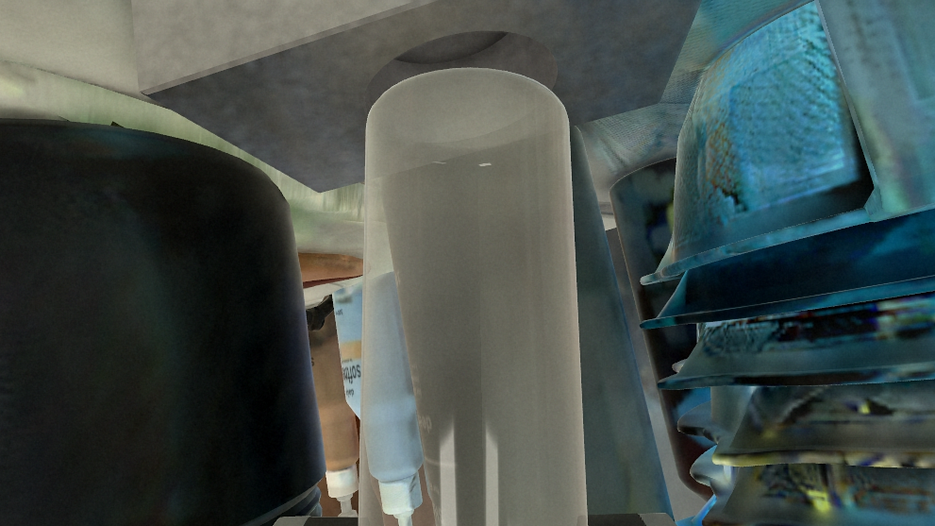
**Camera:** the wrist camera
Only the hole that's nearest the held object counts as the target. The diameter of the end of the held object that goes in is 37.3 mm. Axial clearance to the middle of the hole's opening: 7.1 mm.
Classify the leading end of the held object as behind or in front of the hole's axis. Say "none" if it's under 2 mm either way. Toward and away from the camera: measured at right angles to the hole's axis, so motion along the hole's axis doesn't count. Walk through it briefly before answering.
Leading end at (467, 115), hole at (461, 97)
Gap along the axis ≈ 7.1 mm
Pushed straight in, it lands at (460, 81)
Its miss has a component of 15.6 px toward the viewer
Scale that way ≈ 2.71 px/mm
Offset = 15.6 / 2.71 = 5.8 mm
So: In front

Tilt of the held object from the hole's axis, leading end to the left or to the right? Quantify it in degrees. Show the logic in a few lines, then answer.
Leading end at (467, 115)
50 mm back along its center line: (471, 386)
If it were straight, that would be at (521, 381)
The difference has a component of 49.2 px to the left
At about 5.78 px/mm, that's 49.2 / 5.78 = 8.5 mm
Its back end leans asin(8.5 / 50) = 10° that way, so its leading end points to the right
So: Right, 10°

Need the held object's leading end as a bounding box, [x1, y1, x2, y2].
[372, 59, 562, 152]

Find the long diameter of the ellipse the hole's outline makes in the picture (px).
198 px

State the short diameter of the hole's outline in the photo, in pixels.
105 px

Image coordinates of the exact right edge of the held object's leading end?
(562, 109)

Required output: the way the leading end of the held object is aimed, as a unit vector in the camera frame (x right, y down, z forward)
[-0.02, -0.99, 0.15]
